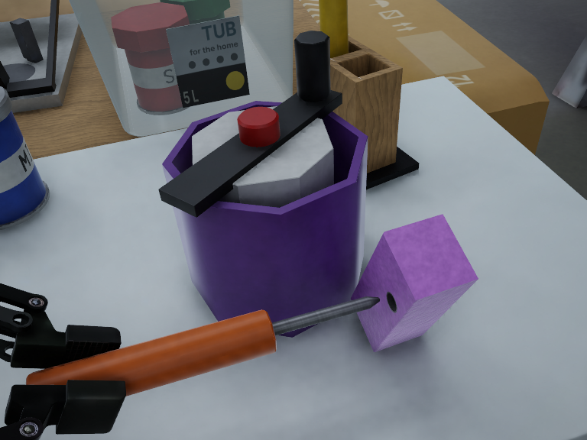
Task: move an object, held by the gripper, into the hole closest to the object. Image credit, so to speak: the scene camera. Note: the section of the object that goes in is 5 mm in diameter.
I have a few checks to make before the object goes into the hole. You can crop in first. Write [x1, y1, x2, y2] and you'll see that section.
[330, 230, 450, 350]
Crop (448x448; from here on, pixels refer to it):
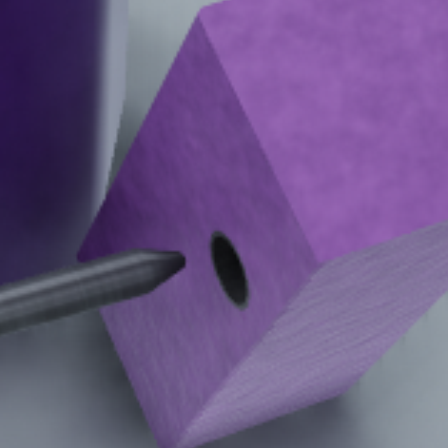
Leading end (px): (183, 258)
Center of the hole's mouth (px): (229, 270)
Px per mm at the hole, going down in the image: 9.8
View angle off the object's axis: 70 degrees
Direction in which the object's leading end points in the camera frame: [0.95, -0.22, 0.24]
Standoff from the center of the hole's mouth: 2.5 mm
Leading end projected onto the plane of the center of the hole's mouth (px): (205, 251)
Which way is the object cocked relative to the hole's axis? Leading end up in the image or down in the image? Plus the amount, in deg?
Down, 3 degrees
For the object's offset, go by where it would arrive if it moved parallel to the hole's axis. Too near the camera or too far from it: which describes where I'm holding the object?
Too far from it.
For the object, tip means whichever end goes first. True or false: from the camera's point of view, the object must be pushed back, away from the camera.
False
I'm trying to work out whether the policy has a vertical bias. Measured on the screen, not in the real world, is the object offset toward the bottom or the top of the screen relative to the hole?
Top
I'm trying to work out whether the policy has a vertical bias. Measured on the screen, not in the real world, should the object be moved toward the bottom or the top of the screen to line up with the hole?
Bottom
